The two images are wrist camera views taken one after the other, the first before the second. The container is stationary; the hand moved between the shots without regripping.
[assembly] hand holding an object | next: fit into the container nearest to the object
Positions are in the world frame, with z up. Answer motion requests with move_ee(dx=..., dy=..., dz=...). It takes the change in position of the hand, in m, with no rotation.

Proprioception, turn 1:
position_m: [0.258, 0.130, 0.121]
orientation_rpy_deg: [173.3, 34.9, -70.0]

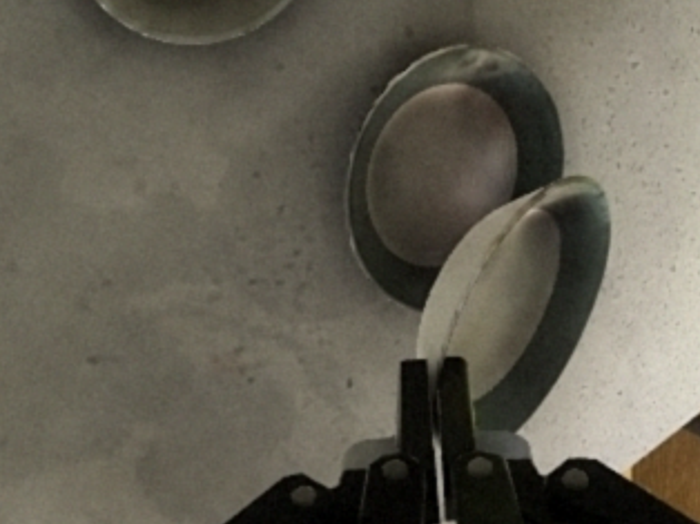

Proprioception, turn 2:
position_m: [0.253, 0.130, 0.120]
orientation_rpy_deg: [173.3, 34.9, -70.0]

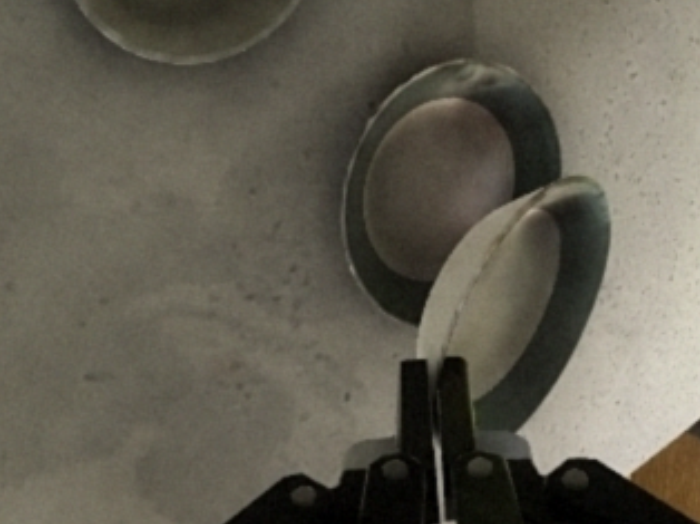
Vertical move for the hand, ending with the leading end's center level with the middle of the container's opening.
move_ee(dx=0.000, dy=0.000, dz=-0.026)

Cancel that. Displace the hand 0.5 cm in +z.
move_ee(dx=0.000, dy=0.000, dz=0.005)

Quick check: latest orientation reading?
[173.3, 34.9, -70.0]
